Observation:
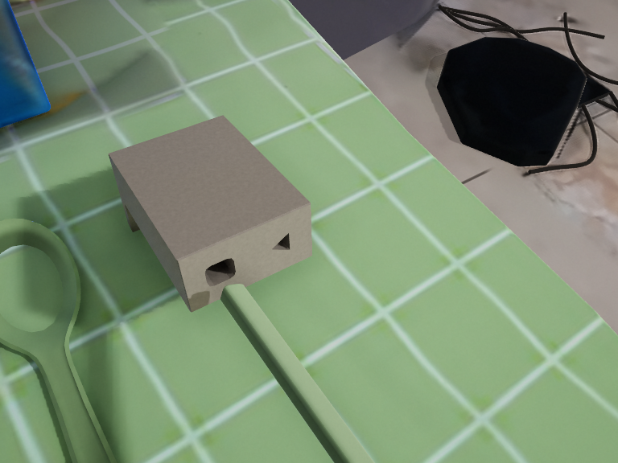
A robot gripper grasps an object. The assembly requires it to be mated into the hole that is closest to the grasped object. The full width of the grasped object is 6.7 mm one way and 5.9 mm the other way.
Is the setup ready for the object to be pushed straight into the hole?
No. Turn the object 23° counterclockwise, as seen from its rear end. Then slide it straight in.

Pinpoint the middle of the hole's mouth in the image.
[220, 272]

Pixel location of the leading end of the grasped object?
[230, 290]

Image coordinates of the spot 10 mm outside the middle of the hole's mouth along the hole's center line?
[236, 294]

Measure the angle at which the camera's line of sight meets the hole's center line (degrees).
49°

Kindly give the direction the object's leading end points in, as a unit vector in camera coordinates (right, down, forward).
[-0.54, -0.56, 0.63]

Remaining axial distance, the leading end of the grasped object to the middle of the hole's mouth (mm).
7.8 mm

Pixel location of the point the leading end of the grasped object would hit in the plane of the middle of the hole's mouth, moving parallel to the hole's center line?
[218, 273]
